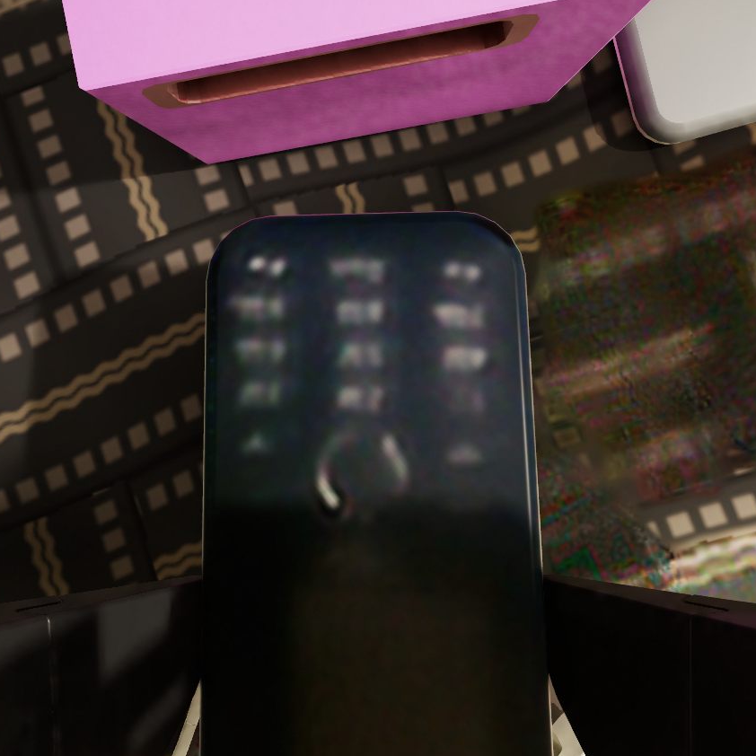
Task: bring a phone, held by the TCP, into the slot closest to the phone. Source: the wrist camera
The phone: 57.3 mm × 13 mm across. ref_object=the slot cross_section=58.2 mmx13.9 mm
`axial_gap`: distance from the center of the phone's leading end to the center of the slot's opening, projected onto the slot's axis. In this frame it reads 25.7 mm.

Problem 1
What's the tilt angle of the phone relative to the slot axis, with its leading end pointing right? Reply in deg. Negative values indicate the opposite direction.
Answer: +8
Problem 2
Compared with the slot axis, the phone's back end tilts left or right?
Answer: Left
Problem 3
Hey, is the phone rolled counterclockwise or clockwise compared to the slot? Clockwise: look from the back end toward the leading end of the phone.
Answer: Clockwise
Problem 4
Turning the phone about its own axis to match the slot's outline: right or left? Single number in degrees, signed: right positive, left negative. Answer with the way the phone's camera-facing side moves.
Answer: -2
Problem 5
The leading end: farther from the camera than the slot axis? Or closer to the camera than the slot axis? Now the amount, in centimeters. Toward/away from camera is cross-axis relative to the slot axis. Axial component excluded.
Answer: Farther, 1.0 cm
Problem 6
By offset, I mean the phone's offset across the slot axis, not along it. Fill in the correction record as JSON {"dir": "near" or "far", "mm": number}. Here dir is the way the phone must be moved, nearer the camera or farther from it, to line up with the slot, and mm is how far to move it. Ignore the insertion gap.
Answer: {"dir": "near", "mm": 10}
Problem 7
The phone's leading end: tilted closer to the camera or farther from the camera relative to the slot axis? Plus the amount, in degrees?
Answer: Farther, 13 degrees
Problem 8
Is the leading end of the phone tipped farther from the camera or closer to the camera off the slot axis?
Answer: Farther
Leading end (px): [363, 218]
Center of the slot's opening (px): [339, 64]
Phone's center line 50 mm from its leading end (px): [369, 493]
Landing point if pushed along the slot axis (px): [340, 80]
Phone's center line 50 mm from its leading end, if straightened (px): [407, 478]
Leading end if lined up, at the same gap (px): [364, 214]
